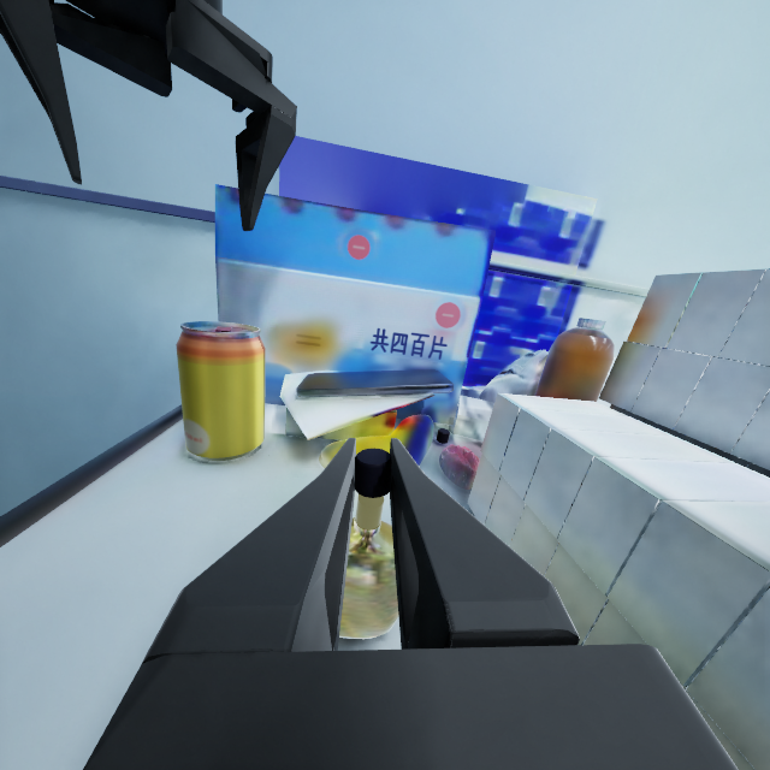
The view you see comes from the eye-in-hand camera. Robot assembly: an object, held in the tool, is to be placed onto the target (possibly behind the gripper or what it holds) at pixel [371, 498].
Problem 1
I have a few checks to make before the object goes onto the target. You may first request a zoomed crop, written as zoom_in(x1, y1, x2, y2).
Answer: zoom_in(310, 420, 440, 550)
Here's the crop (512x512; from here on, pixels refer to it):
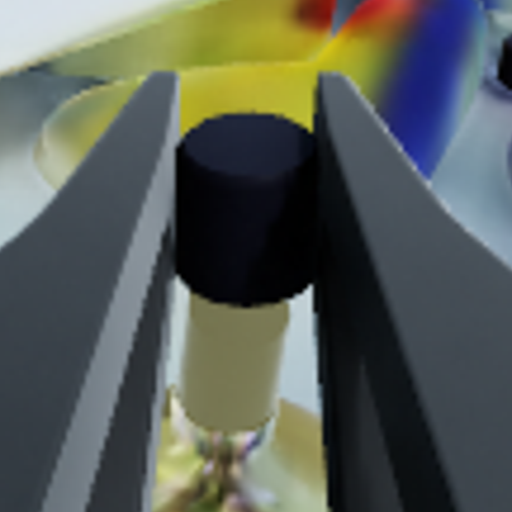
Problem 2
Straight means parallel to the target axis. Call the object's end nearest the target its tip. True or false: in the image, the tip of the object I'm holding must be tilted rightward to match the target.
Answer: False
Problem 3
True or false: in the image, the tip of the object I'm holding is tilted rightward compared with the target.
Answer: True
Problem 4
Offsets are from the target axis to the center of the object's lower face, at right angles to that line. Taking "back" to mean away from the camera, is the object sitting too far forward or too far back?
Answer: too far forward
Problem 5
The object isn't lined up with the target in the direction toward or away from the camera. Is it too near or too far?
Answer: Too near
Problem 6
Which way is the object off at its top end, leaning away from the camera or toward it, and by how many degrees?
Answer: Away from the camera, 4°
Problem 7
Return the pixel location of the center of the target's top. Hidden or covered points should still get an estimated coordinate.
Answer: (239, 308)
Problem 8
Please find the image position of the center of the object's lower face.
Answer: (247, 265)
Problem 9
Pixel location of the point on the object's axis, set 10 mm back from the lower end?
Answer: (249, 177)
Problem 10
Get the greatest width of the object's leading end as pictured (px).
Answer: 147 px
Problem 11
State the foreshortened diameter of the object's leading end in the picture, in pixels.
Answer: 88 px
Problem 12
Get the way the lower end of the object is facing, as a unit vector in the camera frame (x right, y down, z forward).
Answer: [-0.03, 0.97, 0.23]
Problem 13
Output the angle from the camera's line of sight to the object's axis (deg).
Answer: 56°
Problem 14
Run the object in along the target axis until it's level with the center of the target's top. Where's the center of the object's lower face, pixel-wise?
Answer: (235, 341)
